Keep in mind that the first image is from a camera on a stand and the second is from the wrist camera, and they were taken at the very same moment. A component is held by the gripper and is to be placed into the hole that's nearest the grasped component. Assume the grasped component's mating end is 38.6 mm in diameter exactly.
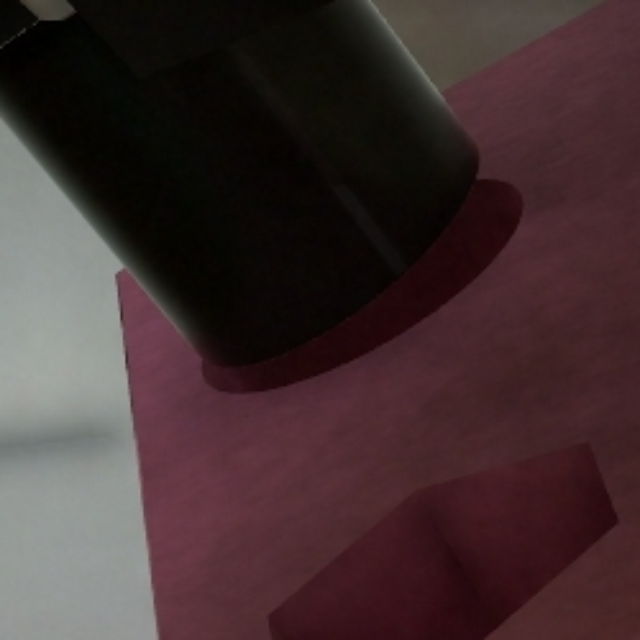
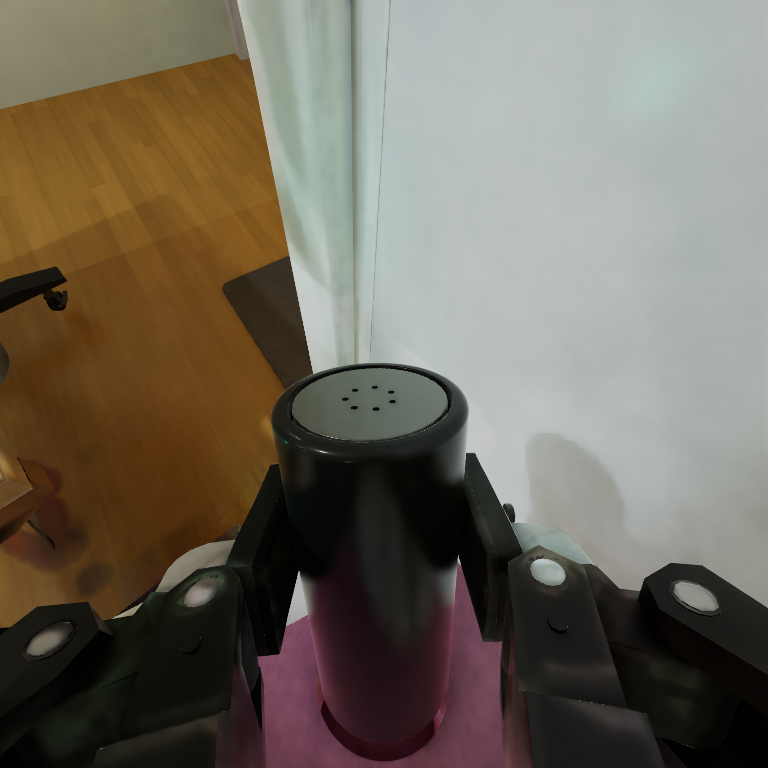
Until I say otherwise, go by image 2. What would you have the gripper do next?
Tilt the component's tail end 6° right and 4° towards the camera, pivoting on its leading end. Shift the component 0.0006 m towards the camera. Then guide it straight in.
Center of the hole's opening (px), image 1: (360, 284)
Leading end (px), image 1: (338, 250)
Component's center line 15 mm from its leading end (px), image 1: (256, 146)
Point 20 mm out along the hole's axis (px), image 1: (271, 132)
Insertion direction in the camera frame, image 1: [0.49, 0.80, 0.35]
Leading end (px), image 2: (384, 666)
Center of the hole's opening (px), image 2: (382, 675)
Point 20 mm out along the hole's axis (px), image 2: (387, 639)
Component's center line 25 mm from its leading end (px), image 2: (381, 610)
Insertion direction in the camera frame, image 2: [-0.07, 0.86, 0.50]
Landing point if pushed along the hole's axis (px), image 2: (383, 674)
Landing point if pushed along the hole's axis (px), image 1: (358, 284)
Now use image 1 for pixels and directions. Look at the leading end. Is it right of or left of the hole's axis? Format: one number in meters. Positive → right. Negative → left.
-0.0002
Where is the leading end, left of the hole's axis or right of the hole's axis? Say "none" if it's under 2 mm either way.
none
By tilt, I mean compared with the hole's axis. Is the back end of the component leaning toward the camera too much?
Yes
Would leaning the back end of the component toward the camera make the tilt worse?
Yes
